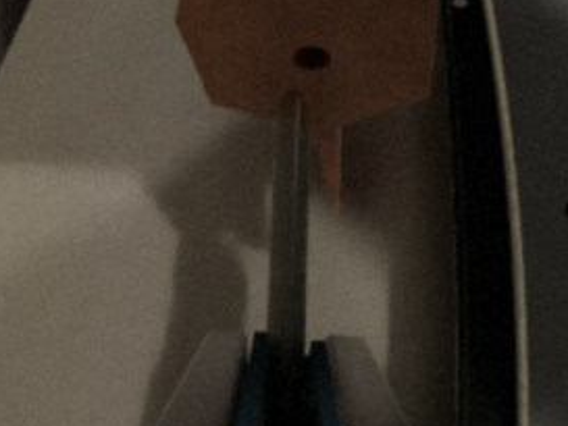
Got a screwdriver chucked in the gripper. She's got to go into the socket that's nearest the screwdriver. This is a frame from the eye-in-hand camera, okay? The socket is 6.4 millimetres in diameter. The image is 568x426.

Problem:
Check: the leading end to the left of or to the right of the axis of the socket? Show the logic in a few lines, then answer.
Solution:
Leading end at (294, 78), socket at (311, 58)
Gap along the axis ≈ 3.2 mm
Pushed straight in, it lands at (294, 64)
Its miss has a component of 16.8 px left
Scale that way ≈ 5.86 px/mm
Offset = 16.8 / 5.86 = 2.9 mm
Answer: left
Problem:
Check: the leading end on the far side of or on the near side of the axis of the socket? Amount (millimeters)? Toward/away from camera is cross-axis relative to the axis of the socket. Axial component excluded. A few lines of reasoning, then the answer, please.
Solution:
Leading end at (294, 78), socket at (311, 58)
Gap along the axis ≈ 3.2 mm
Pushed straight in, it lands at (294, 64)
Its miss has a component of 6.9 px to the far side
Scale that way ≈ 3.59 px/mm
Offset = 6.9 / 3.59 = 1.9 mm
Answer: far side, 1.9 mm
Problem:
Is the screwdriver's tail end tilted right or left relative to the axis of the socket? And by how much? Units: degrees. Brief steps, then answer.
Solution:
Leading end at (294, 78)
50 mm back along its center line: (283, 355)
If it were straight, that would be at (280, 356)
The difference has a component of 2.5 px right
At about 7.01 px/mm, that's 2.5 / 7.01 = 0.4 mm
Its tail end leans asin(0.4 / 50) = 0° that way
Answer: 0 deg
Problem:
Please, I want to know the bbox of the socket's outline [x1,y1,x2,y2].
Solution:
[292, 46, 330, 69]
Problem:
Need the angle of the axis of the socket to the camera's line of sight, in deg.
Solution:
49 deg
